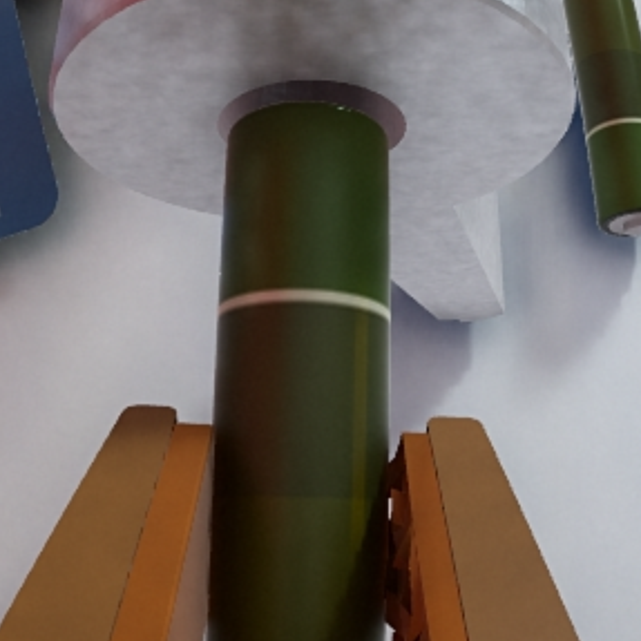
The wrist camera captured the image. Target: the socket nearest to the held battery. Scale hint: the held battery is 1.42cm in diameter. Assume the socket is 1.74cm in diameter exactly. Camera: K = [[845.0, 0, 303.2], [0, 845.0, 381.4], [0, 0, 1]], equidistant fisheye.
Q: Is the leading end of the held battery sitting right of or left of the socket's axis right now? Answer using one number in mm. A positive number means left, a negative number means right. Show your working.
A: Leading end at (308, 122), socket at (311, 128)
Gap along the axis ≈ 0.8 mm
Pushed straight in, it lands at (308, 113)
Its miss has a component of 3.1 px left
Scale that way ≈ 11.05 px/mm
Offset = 3.1 / 11.05 = 0.3 mm
=> +0.3
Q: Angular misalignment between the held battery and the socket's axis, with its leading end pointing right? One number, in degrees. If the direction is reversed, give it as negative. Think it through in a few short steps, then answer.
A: Leading end at (308, 122)
30 mm back along its center line: (300, 463)
If it were straight, that would be at (305, 462)
The difference has a component of 5.4 px left
At about 12.6 px/mm, that's 5.4 / 12.6 = 0.4 mm
Its tail end leans asin(0.4 / 30) = 1° that way, so its leading end points right
=> +1
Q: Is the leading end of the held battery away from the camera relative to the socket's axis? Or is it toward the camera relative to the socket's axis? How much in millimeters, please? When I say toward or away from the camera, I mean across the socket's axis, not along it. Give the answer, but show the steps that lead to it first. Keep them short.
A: Leading end at (308, 122), socket at (311, 128)
Gap along the axis ≈ 0.8 mm
Pushed straight in, it lands at (308, 113)
Its miss has a component of 14.8 px toward the camera
Scale that way ≈ 5.26 px/mm
Offset = 14.8 / 5.26 = 2.8 mm
=> toward, 2.8 mm
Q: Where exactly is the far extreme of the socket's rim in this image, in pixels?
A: (311, 169)
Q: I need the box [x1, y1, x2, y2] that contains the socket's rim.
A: [217, 79, 406, 168]
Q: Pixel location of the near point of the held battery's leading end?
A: (308, 84)
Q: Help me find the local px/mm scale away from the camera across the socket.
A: 5.1
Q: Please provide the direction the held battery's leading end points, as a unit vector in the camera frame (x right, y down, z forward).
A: [0.02, -0.98, 0.18]
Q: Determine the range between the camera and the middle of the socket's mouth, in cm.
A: 7.9 cm
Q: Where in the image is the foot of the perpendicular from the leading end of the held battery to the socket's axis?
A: (311, 136)
